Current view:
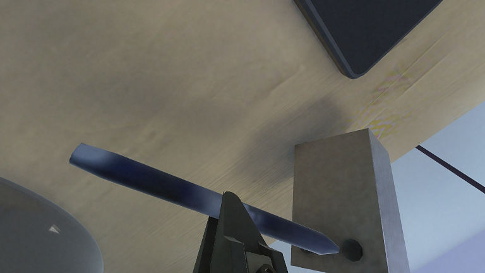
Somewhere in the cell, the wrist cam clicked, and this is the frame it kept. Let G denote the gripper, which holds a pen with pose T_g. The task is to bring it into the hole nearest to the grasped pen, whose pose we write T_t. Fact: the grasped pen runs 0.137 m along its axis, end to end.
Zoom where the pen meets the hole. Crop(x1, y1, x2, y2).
crop(290, 173, 390, 273)
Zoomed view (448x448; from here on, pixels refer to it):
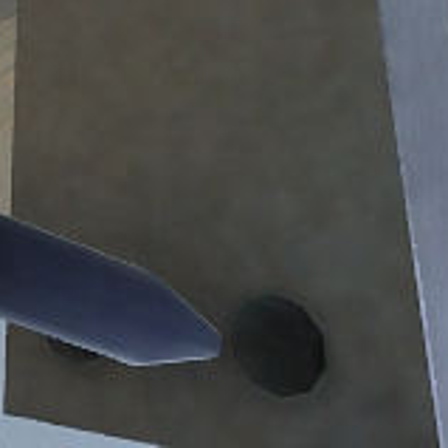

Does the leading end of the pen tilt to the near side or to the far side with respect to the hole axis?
Near side

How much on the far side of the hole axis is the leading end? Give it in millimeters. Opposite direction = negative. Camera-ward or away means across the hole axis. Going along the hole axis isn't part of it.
2

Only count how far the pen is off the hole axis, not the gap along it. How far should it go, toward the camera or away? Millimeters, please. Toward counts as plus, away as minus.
+2 mm

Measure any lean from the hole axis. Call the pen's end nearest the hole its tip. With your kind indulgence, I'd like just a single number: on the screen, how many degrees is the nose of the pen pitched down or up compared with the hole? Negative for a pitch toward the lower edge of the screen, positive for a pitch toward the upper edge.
-5°

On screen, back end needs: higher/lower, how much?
Lower, 5°
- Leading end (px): [211, 343]
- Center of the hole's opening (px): [276, 344]
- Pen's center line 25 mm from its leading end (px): [59, 286]
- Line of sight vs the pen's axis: 43 degrees
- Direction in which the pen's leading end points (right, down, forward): [0.86, 0.42, 0.28]
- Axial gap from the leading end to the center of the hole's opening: 17 mm
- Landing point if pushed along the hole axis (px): [263, 354]
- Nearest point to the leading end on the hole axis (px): [225, 332]
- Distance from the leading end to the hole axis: 2 mm
